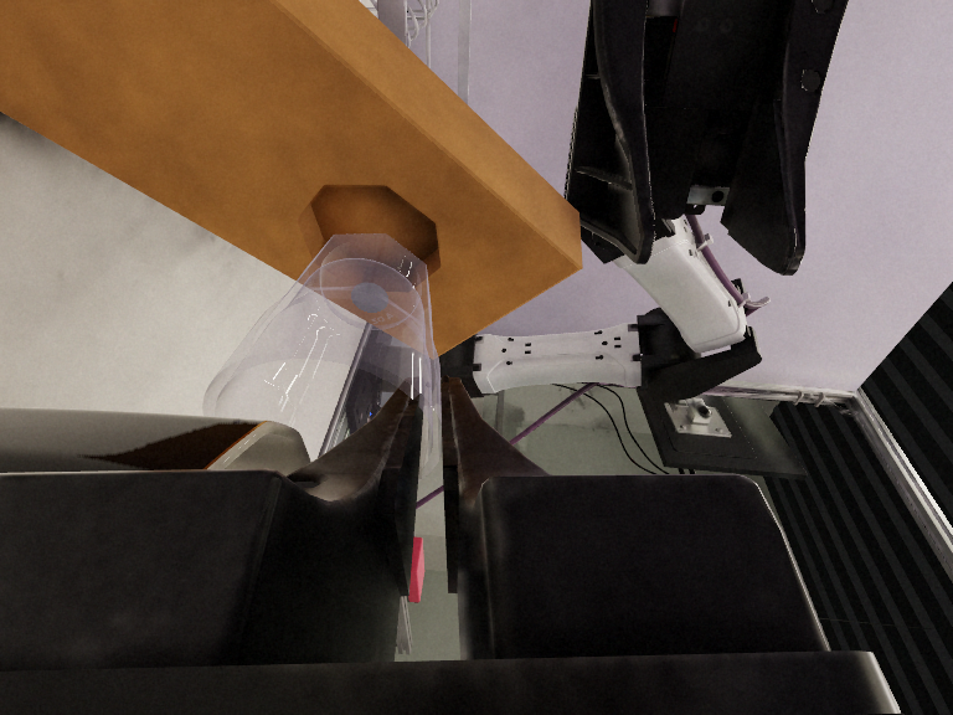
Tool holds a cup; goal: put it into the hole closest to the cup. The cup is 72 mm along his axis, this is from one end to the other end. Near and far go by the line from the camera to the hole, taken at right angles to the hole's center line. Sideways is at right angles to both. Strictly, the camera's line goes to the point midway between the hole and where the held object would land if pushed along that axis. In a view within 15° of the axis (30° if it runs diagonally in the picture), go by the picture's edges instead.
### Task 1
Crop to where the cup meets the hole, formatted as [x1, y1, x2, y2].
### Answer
[200, 60, 710, 570]
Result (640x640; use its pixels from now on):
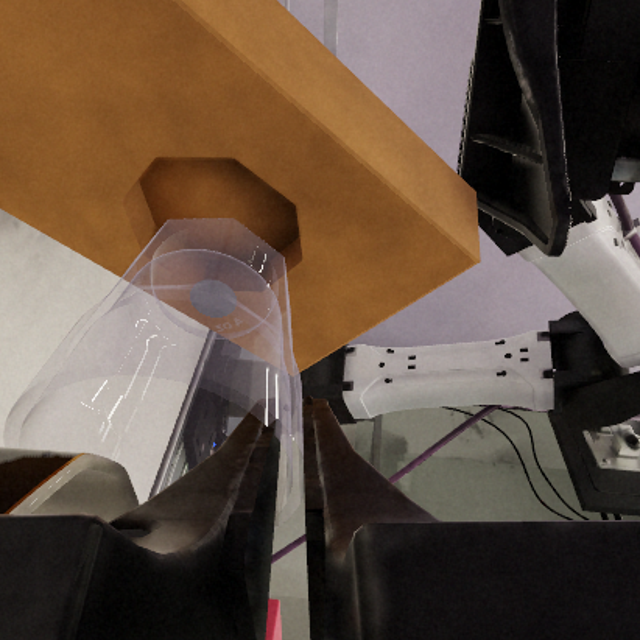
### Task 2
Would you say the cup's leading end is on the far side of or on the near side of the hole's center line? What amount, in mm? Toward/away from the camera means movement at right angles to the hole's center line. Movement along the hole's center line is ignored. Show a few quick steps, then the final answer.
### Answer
Leading end at (215, 283), hole at (215, 231)
Gap along the axis ≈ 7.3 mm
Pushed straight in, it lands at (219, 266)
Its miss has a component of 31.6 px to the far side
Scale that way ≈ 2.35 px/mm
Offset = 31.6 / 2.35 = 13.4 mm
Final answer: far side, 13.4 mm
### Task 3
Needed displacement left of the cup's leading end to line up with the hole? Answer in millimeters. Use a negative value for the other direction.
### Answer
+4.2
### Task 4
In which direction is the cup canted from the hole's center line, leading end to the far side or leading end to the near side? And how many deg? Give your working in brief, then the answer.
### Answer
If it were straight, the cup would be seen about 49° from end-on
It's seen about 36° from end-on
Its back end leans 49 - 36 = 13° to the near side, so its leading end points to the far side
Final answer: far side, 13 degrees
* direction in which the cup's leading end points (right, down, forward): [0.01, -0.68, 0.73]
